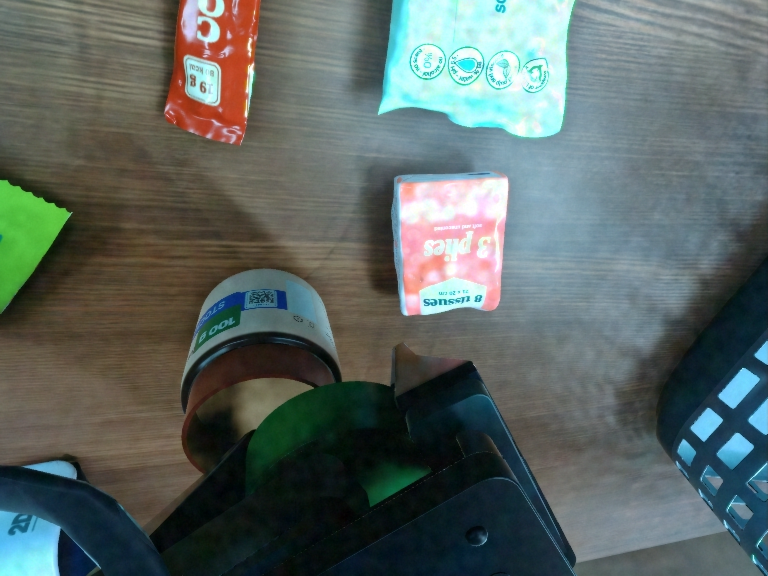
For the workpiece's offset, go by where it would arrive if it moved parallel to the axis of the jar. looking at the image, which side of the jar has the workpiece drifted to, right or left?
right
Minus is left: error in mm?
26.8 mm
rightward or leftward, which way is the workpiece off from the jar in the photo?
rightward
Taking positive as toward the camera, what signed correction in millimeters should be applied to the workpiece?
+1.0 mm
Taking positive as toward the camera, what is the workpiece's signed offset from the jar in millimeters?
-1.0 mm
